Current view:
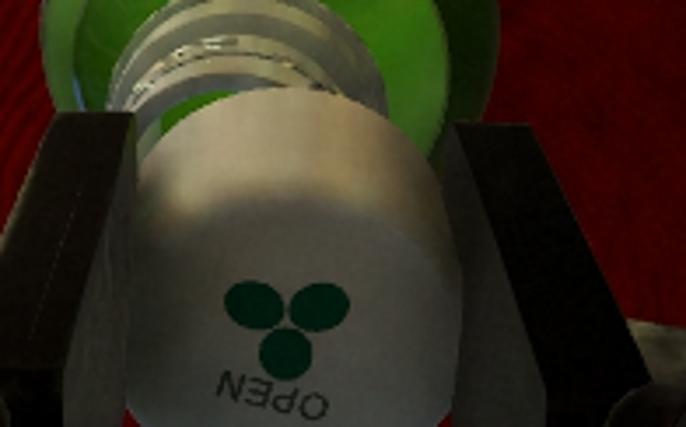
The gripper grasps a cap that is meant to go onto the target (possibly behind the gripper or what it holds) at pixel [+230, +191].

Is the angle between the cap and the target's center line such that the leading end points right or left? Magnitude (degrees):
4° left
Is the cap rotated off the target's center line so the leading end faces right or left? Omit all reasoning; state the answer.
left
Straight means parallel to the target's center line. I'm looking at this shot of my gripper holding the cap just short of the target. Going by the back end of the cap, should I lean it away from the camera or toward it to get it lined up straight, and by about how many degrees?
Toward the camera, 5°
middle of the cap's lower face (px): (285, 231)
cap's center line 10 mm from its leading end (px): (286, 292)
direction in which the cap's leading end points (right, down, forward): [0.04, -0.30, 0.95]
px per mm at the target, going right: 10.1
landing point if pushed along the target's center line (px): (288, 198)
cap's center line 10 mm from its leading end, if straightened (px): (279, 282)
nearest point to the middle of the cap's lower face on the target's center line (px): (222, 224)
